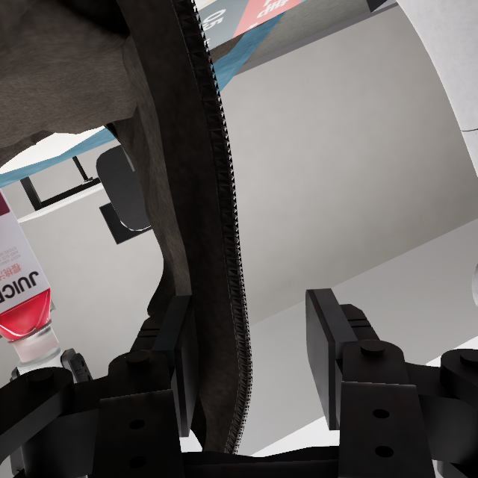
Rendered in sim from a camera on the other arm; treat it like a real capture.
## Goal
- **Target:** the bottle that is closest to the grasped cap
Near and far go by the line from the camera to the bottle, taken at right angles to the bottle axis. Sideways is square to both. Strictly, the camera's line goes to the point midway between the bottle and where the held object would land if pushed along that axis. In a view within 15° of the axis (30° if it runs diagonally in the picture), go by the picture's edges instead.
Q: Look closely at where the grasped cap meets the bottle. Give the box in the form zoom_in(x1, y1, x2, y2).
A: zoom_in(0, 300, 100, 400)
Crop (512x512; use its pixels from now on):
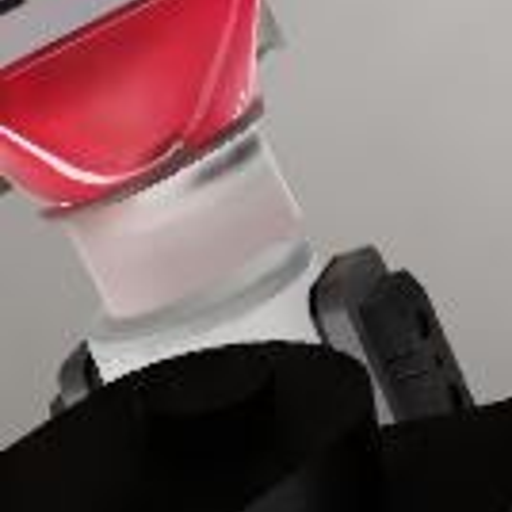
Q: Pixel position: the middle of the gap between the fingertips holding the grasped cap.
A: (227, 332)
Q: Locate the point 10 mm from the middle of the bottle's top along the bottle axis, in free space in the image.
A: (233, 314)
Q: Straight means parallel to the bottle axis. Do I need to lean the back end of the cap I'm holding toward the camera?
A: Yes.
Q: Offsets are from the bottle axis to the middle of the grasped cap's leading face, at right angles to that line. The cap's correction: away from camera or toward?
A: Toward the camera.
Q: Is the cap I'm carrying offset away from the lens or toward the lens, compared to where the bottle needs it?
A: It's offset away from the lens.
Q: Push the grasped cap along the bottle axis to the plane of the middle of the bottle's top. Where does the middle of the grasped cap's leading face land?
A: (181, 251)
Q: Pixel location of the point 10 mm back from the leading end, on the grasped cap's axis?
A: (217, 329)
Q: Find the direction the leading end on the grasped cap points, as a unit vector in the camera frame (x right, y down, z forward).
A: [-0.31, -0.93, -0.21]
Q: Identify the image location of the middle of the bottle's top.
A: (207, 264)
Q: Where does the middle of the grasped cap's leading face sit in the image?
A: (196, 281)
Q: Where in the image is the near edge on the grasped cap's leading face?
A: (210, 310)
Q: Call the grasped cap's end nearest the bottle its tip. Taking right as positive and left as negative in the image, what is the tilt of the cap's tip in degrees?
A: 4°
